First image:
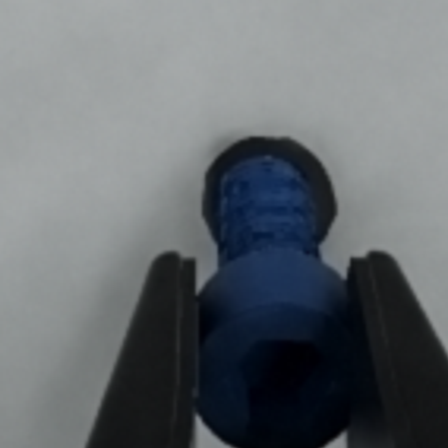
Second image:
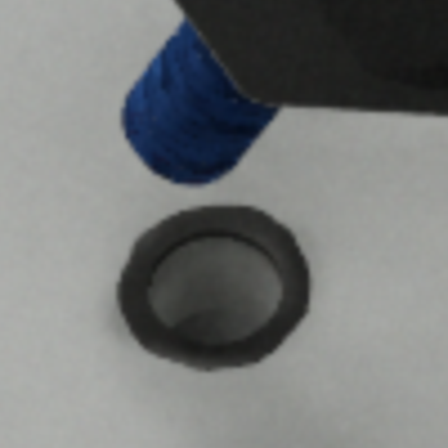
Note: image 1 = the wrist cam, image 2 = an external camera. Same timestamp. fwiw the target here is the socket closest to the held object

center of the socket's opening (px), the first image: (268, 201)
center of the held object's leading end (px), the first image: (262, 197)
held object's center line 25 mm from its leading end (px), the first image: (270, 351)
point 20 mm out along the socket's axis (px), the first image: (265, 219)
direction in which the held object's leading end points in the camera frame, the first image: [-0.03, -0.35, 0.94]
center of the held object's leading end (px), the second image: (179, 132)
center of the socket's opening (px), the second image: (215, 286)
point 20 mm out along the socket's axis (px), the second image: (207, 119)
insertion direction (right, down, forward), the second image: [0.02, 0.48, 0.87]
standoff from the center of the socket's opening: 18.2 mm
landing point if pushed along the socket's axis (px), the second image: (188, 284)
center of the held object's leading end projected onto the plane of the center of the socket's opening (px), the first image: (264, 183)
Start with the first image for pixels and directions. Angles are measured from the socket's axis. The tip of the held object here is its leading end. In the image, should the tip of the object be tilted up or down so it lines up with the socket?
down
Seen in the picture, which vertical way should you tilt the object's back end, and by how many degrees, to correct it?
Up, 22°
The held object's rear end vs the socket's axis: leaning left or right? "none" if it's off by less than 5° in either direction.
none
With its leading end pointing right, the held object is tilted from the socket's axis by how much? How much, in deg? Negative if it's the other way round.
-2
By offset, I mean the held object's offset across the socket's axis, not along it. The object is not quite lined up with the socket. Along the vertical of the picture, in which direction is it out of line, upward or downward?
Upward
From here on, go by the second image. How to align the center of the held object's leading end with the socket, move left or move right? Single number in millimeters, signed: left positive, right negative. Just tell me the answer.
-1.8
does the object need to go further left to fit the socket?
no
